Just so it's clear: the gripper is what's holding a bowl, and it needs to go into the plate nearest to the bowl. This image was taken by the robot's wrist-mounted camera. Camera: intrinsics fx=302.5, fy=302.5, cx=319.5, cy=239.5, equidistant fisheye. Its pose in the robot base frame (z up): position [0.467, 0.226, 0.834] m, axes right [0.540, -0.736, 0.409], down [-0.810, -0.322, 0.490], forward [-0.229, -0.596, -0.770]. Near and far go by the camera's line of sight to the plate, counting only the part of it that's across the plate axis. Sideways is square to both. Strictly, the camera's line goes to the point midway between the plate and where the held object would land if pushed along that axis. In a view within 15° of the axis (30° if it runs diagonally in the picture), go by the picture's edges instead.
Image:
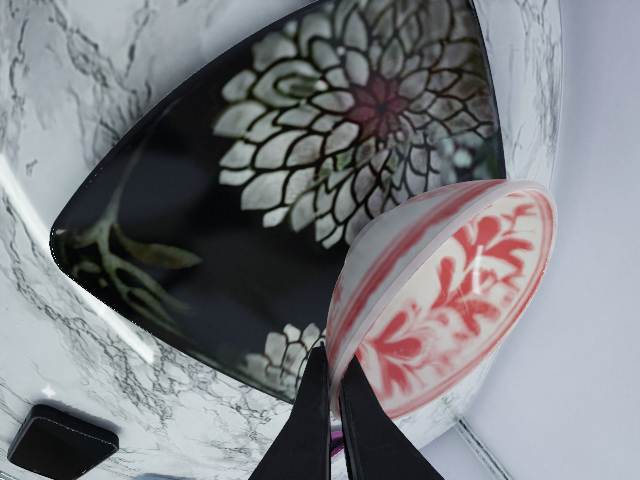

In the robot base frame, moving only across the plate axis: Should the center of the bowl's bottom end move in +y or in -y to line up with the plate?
+y
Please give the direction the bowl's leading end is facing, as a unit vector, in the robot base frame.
[-0.02, 0.00, -1.00]
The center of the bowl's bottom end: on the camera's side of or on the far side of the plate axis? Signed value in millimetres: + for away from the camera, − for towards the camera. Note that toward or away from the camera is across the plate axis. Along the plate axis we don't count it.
15.0
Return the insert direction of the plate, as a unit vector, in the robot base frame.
[0.00, 0.00, -1.00]
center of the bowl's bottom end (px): [387, 254]
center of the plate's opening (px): [368, 242]
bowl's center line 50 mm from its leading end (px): [458, 319]
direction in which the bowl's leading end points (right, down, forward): [-0.42, -0.48, 0.77]
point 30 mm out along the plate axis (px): [408, 280]
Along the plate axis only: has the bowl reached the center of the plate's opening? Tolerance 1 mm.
yes
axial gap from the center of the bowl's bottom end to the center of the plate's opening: 0.5 mm
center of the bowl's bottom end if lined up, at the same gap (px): [369, 242]
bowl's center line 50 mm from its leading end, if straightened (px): [457, 320]
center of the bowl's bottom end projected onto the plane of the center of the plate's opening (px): [387, 253]
